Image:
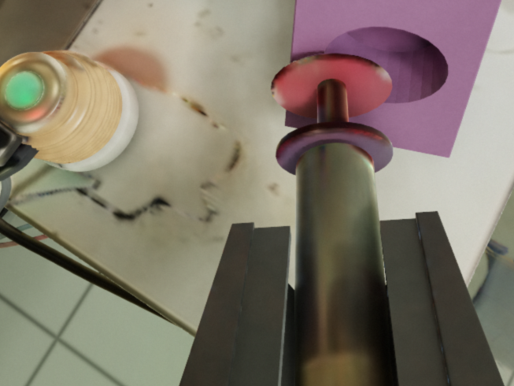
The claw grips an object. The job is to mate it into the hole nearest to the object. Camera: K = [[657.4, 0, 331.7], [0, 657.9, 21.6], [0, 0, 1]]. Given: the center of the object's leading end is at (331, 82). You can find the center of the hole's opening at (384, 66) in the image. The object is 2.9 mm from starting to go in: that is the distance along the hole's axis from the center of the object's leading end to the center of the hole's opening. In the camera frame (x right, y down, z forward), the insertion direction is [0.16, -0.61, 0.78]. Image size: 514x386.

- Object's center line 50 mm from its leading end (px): (338, 245)
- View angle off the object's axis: 47.5 deg
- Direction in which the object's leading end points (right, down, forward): [-0.03, -0.67, 0.74]
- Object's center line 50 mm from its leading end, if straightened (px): (295, 234)
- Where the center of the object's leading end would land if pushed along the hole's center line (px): (333, 75)

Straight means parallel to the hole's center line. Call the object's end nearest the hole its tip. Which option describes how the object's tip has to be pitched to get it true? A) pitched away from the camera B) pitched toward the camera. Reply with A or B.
A

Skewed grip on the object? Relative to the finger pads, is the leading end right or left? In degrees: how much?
0.0 deg

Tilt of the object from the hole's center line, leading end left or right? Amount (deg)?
Left, 11.5 deg

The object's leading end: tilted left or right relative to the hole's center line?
Left

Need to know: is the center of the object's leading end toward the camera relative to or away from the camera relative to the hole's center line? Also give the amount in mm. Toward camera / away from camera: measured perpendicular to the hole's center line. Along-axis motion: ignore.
Away, 7.2 mm

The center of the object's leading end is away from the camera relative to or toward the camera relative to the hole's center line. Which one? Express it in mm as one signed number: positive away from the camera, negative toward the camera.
+7.2
